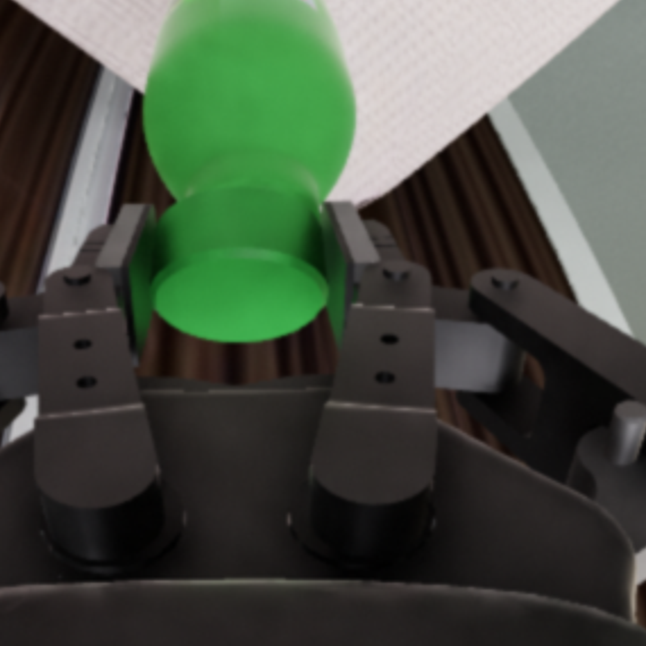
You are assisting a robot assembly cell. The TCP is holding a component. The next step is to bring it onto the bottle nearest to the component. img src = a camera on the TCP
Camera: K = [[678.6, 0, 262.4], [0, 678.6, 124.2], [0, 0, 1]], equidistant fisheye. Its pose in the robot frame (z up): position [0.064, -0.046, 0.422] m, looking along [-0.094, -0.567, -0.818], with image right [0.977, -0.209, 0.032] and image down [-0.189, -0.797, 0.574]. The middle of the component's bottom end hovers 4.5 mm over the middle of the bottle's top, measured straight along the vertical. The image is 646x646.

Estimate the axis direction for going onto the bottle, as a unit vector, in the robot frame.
[0.00, 0.00, -1.00]
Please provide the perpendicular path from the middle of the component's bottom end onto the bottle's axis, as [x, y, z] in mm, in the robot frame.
[3.0, -3.5, 0.0]
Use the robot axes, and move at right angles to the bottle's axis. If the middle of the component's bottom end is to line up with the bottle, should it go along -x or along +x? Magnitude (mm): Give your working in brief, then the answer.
Move right ≈ 3.7 mm, along [0.98, -0.21, 0.00]
Move farther from the camera ≈ 2.8 mm, along [-0.21, -0.98, 0.00]
x: 3.7 × 0.98 + 2.8 × -0.21 = 3.0 mm
Answer: +x, 3.0 mm
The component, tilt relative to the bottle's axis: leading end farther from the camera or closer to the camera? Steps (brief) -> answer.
If it were straight, the component would be seen about 45° from end-on
It's seen about 54° from end-on
Its tail end leans 54 - 45 = 9° farther from the camera, so its leading end points closer to the camera
Answer: closer
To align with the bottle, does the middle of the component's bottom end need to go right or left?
right
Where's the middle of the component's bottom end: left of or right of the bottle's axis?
left
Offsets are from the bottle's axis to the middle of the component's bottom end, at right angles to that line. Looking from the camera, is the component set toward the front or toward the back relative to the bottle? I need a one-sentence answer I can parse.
It is set toward the front.
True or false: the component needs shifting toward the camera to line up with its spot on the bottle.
False
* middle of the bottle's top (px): (253, 235)
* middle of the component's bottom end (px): (238, 240)
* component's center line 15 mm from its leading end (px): (238, 294)
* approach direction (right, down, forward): [-0.03, -0.57, 0.82]
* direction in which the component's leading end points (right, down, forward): [-0.03, -0.70, 0.71]
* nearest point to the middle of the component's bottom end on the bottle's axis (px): (254, 248)
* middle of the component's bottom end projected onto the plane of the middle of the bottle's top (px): (238, 228)
